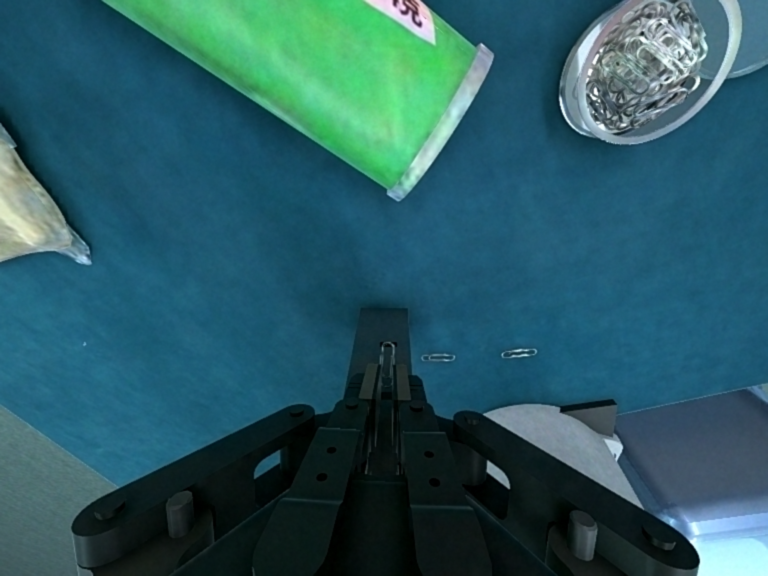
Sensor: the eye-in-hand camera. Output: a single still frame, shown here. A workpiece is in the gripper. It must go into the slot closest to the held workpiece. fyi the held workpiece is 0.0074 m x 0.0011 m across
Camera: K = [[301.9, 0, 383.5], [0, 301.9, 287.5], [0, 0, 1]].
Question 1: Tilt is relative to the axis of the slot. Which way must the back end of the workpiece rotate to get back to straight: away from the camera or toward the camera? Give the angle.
Toward the camera, 6°
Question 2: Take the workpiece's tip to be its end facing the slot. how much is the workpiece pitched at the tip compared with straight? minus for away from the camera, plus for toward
+6°
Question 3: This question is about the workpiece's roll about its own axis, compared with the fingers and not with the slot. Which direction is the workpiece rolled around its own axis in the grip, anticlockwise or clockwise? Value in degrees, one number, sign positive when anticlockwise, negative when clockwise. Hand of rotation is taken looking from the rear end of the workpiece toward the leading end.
-6
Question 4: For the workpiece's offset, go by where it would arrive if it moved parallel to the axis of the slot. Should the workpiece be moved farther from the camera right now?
No
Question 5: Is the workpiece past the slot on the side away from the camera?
Yes
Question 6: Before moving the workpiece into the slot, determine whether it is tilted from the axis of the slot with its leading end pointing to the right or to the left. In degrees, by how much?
1° left
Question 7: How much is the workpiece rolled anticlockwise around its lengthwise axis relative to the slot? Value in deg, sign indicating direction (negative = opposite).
-7
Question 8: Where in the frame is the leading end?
[386, 387]
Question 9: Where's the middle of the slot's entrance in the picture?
[386, 395]
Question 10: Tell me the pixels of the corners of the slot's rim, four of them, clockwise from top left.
[375, 391], [397, 392], [397, 400], [375, 399]
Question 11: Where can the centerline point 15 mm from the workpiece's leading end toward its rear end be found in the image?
[387, 364]
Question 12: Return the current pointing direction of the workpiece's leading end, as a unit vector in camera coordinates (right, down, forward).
[-0.01, 0.92, 0.39]
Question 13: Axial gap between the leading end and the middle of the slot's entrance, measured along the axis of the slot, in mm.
4 mm
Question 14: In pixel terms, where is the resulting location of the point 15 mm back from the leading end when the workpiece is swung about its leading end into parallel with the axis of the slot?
[386, 366]
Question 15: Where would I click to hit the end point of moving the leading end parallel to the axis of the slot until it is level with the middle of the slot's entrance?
[386, 393]
